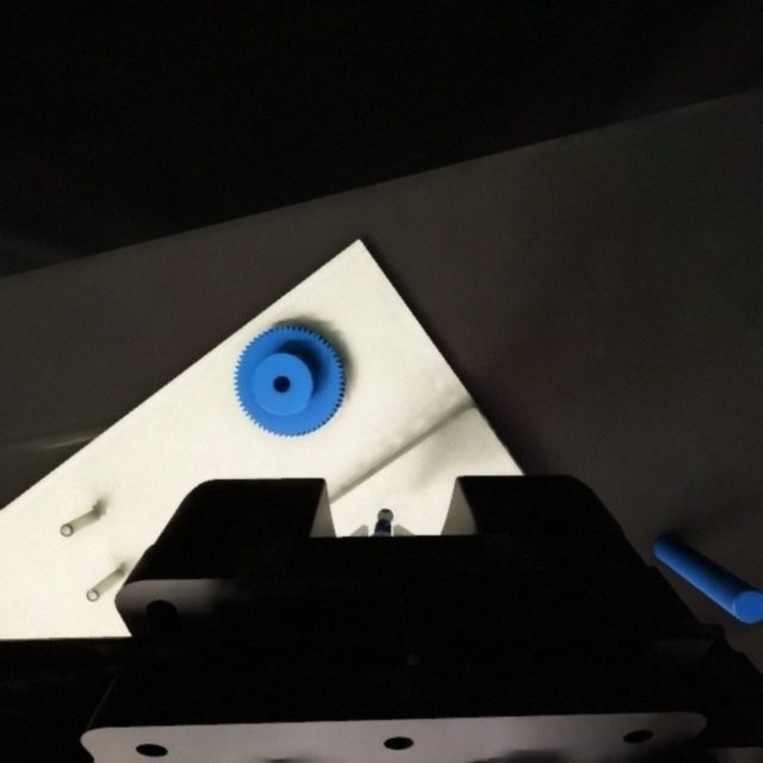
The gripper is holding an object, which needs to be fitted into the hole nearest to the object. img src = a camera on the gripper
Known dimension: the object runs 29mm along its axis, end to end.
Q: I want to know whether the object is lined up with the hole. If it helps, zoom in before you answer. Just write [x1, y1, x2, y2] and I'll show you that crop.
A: [330, 460, 450, 580]
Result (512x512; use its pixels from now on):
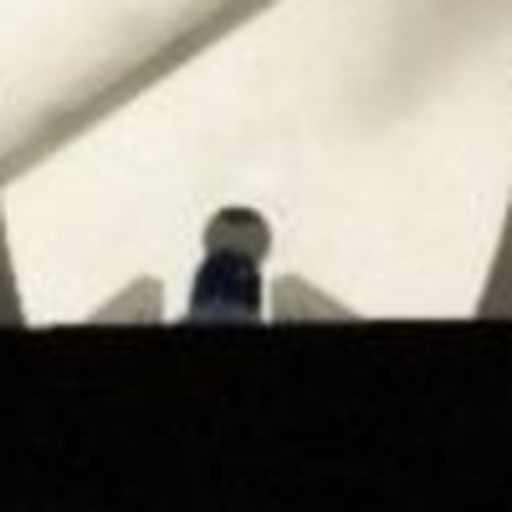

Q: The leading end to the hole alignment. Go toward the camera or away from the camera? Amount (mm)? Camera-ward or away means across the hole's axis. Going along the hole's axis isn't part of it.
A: 4.0 mm away

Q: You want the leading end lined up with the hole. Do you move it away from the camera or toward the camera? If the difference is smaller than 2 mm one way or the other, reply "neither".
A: Away

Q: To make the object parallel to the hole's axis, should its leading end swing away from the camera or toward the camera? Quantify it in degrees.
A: 5° toward

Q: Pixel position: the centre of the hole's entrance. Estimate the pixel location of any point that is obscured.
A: (237, 239)

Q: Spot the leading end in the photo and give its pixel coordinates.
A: (227, 283)

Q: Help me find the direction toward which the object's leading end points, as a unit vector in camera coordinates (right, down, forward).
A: [0.04, 0.02, 1.00]

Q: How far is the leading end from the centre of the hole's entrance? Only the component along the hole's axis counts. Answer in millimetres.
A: 19.7 mm

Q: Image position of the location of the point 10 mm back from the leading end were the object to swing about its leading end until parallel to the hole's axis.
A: (223, 327)

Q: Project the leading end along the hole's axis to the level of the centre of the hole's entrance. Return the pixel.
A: (234, 208)
